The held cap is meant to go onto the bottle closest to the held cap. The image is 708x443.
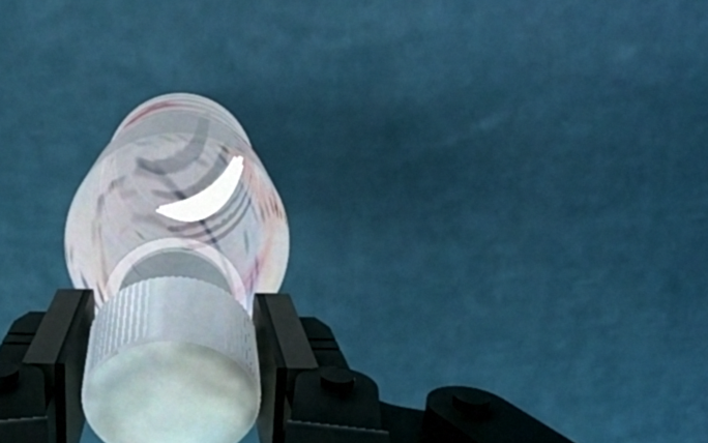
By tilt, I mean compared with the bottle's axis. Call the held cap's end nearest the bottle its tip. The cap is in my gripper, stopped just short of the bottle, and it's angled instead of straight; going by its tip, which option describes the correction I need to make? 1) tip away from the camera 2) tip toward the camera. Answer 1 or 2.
1
